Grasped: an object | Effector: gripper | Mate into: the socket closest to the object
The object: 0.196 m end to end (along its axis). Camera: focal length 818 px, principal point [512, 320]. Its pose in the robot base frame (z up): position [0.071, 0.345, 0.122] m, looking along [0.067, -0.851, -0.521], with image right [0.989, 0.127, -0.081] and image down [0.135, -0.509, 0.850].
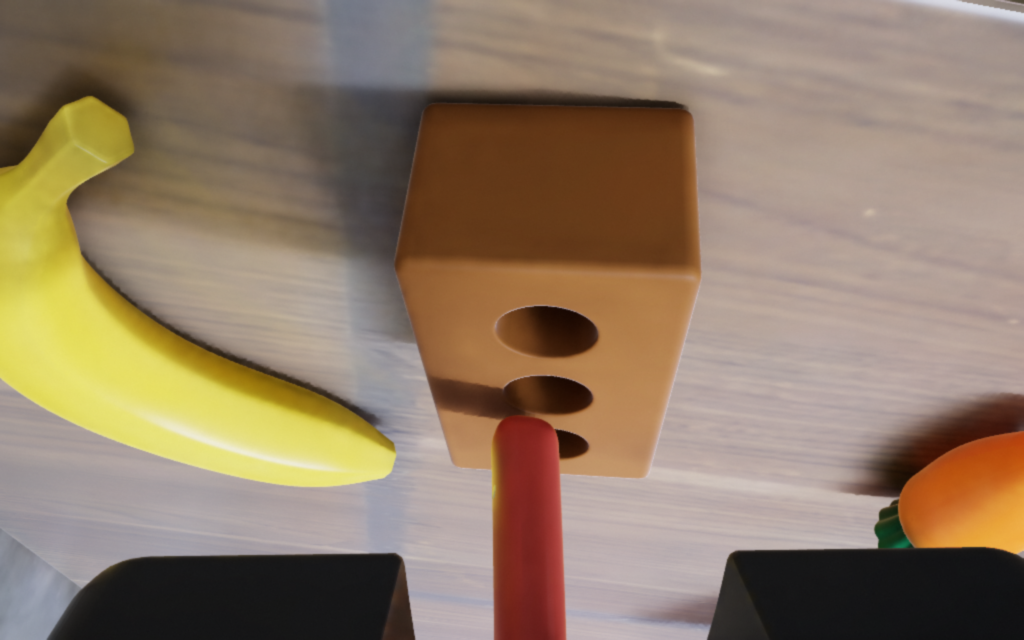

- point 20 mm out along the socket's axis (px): [542, 481]
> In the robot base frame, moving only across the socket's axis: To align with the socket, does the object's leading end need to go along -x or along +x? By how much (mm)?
3.9 mm +x
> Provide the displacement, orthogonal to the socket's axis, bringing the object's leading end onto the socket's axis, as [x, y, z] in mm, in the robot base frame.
[3.9, 7.4, 0.0]
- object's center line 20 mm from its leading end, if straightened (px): [517, 509]
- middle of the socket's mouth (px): [547, 396]
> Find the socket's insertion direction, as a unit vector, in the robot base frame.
[0.00, 0.00, -1.00]
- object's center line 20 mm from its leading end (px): [519, 502]
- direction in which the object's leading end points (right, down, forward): [0.06, -0.75, 0.66]
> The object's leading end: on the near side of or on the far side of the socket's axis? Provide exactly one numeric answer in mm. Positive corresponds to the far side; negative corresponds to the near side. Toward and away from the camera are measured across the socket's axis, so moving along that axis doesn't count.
+6.9
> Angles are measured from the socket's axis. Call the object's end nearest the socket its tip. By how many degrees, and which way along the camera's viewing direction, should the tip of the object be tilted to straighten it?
10° toward the camera
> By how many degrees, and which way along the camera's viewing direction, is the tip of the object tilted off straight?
10° away from the camera
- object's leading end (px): [524, 424]
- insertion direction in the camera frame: [0.08, -0.85, 0.52]
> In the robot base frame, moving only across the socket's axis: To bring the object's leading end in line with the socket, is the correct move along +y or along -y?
+y
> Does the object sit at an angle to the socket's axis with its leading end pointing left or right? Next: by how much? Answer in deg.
1 deg left
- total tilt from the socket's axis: 10 deg
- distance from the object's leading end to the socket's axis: 8.4 mm
